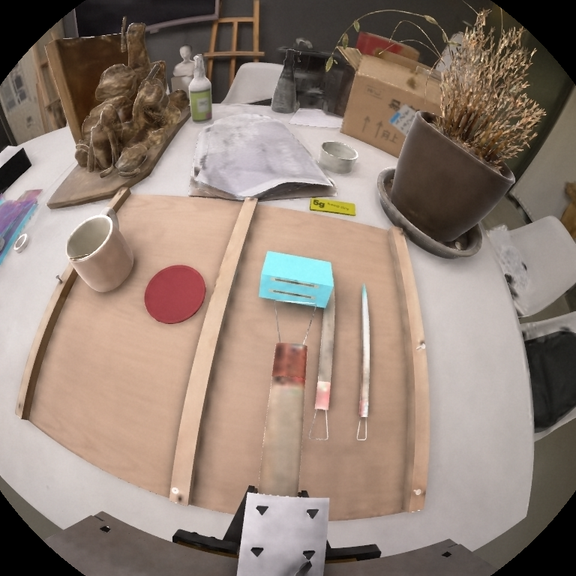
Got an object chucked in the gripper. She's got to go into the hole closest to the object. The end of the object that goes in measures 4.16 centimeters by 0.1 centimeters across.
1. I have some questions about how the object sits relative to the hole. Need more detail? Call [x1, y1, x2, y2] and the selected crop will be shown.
[180, 240, 430, 490]
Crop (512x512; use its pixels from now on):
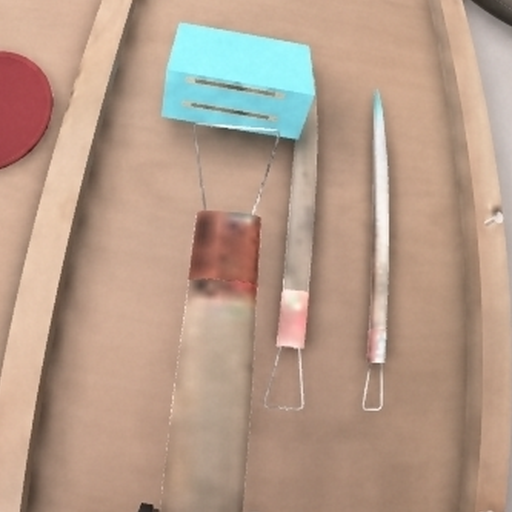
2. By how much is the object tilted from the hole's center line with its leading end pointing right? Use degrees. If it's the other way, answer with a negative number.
0
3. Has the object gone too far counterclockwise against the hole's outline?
Yes
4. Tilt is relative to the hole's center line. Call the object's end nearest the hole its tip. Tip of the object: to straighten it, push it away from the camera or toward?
Away
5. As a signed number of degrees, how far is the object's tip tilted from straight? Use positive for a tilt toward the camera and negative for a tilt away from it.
+9°
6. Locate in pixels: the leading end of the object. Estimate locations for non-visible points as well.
(237, 126)
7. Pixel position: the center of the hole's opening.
(235, 87)
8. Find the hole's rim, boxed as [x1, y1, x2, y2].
[194, 79, 275, 95]
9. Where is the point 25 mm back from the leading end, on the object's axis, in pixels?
(233, 170)
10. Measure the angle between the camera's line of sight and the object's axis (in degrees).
52
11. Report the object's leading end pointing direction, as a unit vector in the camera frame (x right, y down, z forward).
[0.09, -0.75, 0.66]
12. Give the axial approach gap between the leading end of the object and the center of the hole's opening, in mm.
30
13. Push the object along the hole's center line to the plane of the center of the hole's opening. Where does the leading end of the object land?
(239, 87)
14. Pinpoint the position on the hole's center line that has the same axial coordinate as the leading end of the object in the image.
(232, 126)
